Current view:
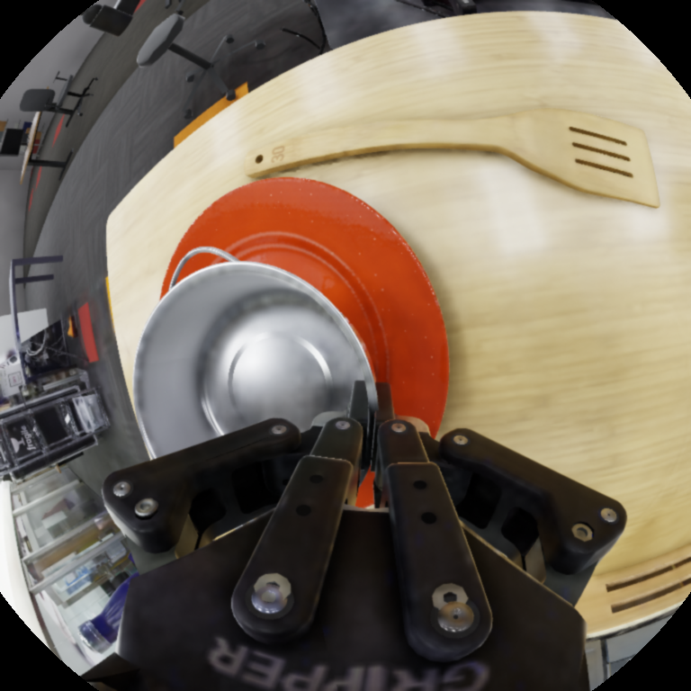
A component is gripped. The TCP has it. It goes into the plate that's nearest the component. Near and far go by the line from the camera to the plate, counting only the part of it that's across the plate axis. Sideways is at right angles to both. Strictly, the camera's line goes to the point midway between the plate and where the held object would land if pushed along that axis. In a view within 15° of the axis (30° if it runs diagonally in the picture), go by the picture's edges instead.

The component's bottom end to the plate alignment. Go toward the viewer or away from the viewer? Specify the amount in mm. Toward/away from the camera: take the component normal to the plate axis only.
30.5 mm away
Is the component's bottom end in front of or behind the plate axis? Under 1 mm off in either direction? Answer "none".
in front
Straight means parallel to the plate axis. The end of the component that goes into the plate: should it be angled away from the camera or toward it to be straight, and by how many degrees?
Toward the camera, 16°
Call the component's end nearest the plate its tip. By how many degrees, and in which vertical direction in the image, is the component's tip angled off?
3° down
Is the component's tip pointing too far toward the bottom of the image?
Yes
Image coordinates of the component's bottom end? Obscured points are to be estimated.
[277, 388]
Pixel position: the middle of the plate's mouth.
[253, 363]
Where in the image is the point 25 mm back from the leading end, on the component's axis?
[258, 396]
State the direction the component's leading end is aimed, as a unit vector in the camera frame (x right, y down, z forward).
[0.15, -0.03, 0.99]
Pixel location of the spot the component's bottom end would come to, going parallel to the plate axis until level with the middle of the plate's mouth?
[297, 377]
